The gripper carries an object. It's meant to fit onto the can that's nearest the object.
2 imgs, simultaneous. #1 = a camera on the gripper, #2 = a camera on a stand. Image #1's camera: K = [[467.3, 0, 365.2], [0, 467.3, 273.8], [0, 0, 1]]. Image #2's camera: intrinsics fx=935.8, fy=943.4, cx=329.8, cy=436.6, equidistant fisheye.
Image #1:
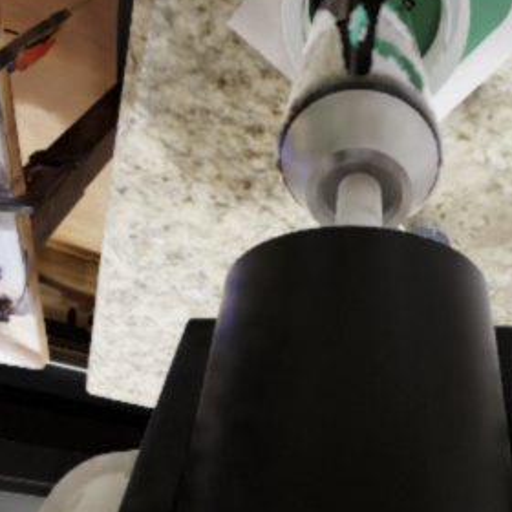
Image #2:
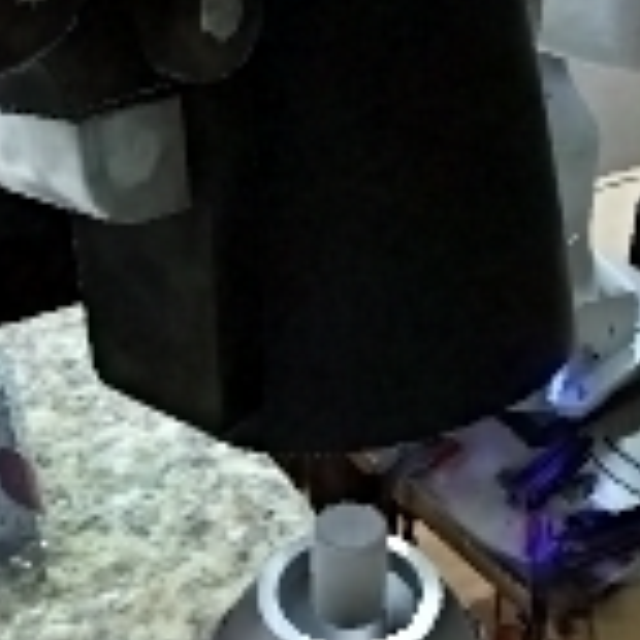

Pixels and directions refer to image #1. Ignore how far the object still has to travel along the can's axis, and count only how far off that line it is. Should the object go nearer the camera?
No
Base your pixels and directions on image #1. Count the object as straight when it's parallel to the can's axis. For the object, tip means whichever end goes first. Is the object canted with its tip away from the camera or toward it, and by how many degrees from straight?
Tip toward the camera, 15.7°
